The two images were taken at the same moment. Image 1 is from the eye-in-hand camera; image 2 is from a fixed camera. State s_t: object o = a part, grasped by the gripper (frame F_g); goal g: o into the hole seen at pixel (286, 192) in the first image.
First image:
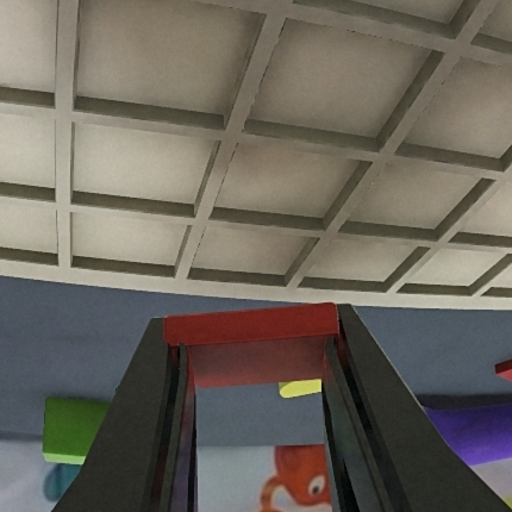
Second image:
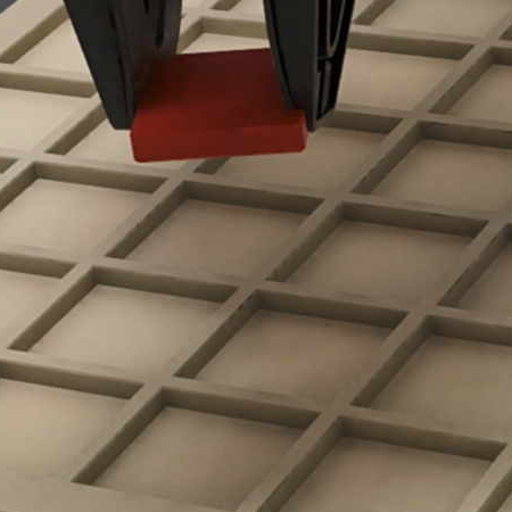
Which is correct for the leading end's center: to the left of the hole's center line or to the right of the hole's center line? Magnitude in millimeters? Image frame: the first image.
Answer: Left, 6.7 mm

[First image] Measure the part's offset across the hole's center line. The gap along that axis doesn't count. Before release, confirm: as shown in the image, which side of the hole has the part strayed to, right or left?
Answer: Left

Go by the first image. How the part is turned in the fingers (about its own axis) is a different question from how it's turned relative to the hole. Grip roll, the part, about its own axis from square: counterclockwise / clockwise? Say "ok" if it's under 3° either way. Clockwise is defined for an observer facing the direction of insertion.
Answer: Counterclockwise

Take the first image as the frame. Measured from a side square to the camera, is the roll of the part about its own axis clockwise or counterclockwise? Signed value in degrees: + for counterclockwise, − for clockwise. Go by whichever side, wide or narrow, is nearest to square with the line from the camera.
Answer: 6

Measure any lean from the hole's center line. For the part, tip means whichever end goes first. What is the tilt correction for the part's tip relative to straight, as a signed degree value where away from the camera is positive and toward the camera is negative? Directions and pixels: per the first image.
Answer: +2°

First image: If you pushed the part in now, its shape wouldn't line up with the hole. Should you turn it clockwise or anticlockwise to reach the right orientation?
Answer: Turn it clockwise.

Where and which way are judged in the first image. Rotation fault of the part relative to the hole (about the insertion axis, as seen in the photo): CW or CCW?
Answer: CCW

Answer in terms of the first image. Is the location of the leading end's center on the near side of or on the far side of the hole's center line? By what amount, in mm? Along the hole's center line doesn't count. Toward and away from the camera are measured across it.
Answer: Near side, 9.3 mm
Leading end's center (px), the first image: (258, 336)
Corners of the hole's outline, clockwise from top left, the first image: (237, 143), (372, 162), (324, 231), (208, 219)
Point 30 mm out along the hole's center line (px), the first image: (297, 332)
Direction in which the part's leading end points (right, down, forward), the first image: [-0.06, -0.83, 0.55]
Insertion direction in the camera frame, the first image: [-0.06, -0.82, 0.57]
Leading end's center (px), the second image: (229, 117)
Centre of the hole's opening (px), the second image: (292, 343)
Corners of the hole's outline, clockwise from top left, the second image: (256, 289), (409, 312), (330, 401), (173, 375)
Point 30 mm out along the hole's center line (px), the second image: (266, 167)
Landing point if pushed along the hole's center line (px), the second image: (259, 313)
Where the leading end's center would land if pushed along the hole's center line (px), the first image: (250, 167)
